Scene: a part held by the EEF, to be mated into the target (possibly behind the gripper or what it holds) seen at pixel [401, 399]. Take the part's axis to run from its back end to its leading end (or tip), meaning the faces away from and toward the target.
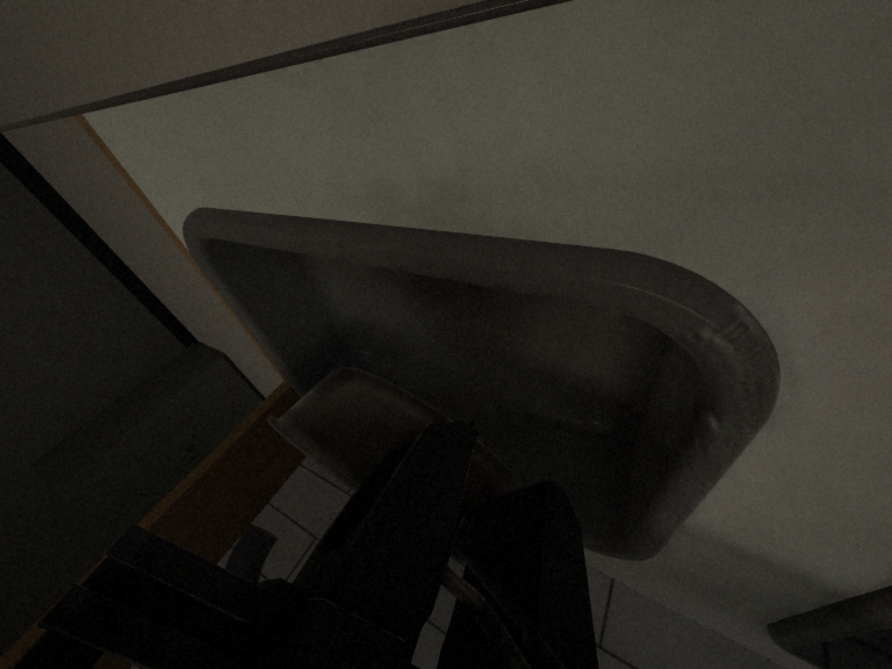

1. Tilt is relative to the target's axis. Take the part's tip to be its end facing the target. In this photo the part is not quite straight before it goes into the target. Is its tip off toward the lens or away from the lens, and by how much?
Toward the lens, 12°
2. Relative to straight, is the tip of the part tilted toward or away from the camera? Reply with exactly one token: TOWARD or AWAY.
TOWARD
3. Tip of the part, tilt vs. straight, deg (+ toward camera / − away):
12°
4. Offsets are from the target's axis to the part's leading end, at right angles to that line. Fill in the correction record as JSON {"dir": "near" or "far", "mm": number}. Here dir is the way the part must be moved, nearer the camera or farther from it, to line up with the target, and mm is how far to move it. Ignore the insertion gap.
{"dir": "far", "mm": 28}
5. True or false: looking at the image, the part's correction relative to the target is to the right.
False
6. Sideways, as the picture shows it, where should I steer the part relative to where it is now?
Further left
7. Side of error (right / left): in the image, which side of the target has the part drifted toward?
Right
